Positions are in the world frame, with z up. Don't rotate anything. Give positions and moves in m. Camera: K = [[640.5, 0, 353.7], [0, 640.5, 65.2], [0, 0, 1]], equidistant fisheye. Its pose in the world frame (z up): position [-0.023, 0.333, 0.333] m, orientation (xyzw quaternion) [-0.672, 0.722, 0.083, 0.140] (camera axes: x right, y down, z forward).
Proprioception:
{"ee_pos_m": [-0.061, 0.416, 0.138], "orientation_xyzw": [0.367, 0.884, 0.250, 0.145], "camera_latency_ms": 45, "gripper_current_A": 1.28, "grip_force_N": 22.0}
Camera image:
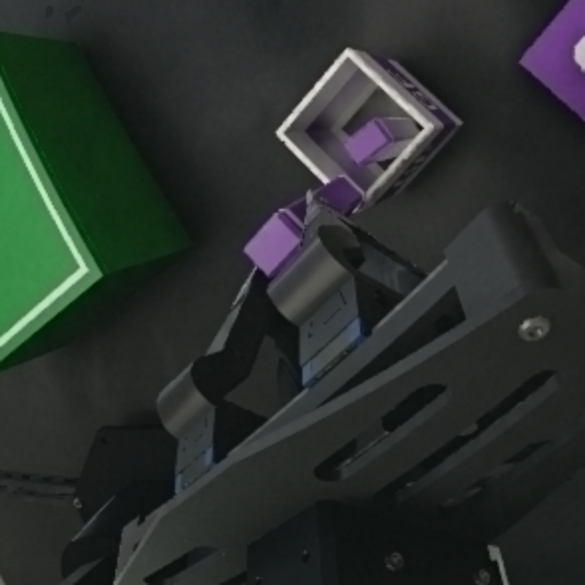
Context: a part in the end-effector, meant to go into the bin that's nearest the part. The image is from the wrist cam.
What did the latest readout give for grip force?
22.0 N
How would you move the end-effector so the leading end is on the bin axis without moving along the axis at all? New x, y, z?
[-0.034, 0.415, 0.138]
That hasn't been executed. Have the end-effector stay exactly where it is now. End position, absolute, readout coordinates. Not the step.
[-0.061, 0.416, 0.138]
